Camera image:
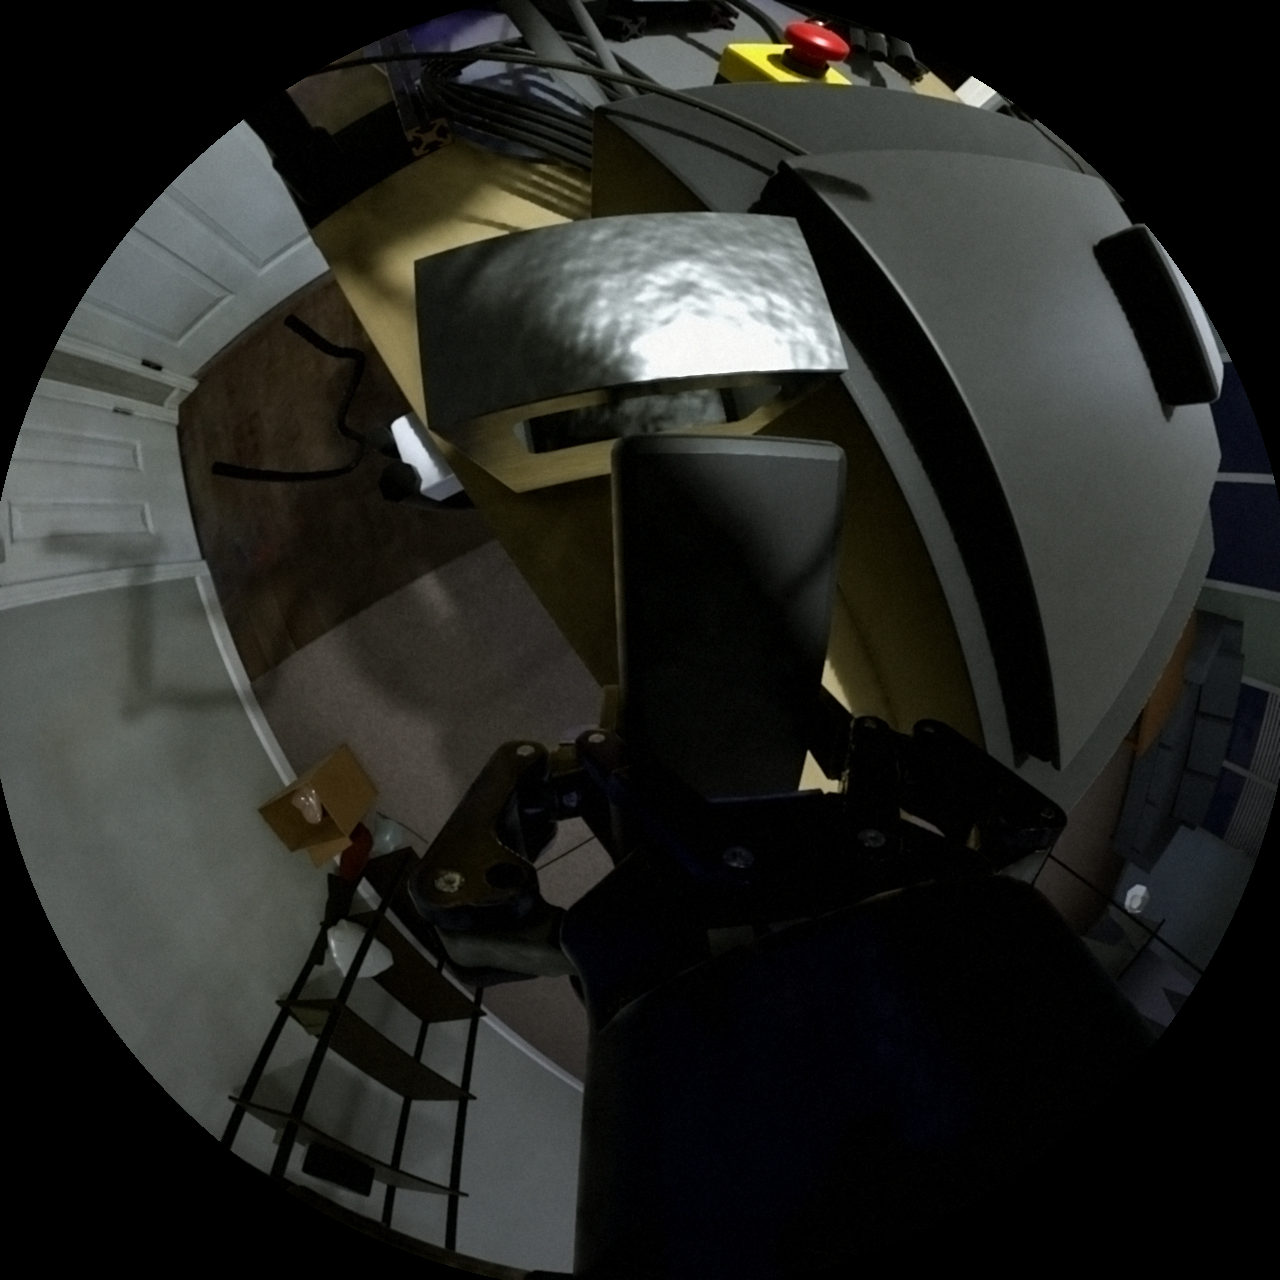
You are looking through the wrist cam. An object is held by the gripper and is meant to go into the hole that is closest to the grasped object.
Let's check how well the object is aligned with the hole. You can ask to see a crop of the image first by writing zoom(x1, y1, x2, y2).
zoom(390, 310, 1010, 930)
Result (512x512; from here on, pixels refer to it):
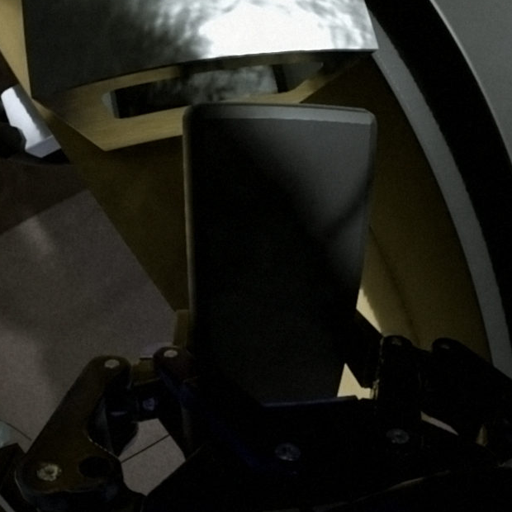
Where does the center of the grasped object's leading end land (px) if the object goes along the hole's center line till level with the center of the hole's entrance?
(272, 81)
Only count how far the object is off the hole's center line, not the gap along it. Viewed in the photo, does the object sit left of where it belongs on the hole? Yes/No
No
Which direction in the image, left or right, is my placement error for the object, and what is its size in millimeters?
Right, 21.0 mm
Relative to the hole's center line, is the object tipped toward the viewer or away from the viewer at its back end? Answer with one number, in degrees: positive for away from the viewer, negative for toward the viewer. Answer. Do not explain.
10
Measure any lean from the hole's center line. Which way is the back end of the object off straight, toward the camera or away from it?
Away from the camera, by 10°.
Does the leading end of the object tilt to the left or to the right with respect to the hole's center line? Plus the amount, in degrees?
right, 11°
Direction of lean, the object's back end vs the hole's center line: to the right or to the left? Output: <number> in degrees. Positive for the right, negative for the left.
-11
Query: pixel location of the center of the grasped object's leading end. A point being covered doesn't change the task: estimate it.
(277, 103)
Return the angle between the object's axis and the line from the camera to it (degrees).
88°
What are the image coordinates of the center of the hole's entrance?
(211, 89)
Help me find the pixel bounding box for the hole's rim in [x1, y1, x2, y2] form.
[97, 61, 329, 120]
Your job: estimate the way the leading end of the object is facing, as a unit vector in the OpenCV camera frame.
[-0.02, -0.91, -0.41]
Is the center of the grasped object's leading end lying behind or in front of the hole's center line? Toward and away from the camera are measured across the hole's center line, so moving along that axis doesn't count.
behind
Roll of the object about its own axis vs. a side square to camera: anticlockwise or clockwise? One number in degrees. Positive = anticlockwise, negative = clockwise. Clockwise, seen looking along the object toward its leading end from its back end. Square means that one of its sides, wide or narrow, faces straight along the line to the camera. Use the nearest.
-16
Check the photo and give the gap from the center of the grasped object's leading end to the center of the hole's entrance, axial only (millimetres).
8.2 mm
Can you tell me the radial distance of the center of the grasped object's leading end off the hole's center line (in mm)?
21.8 mm
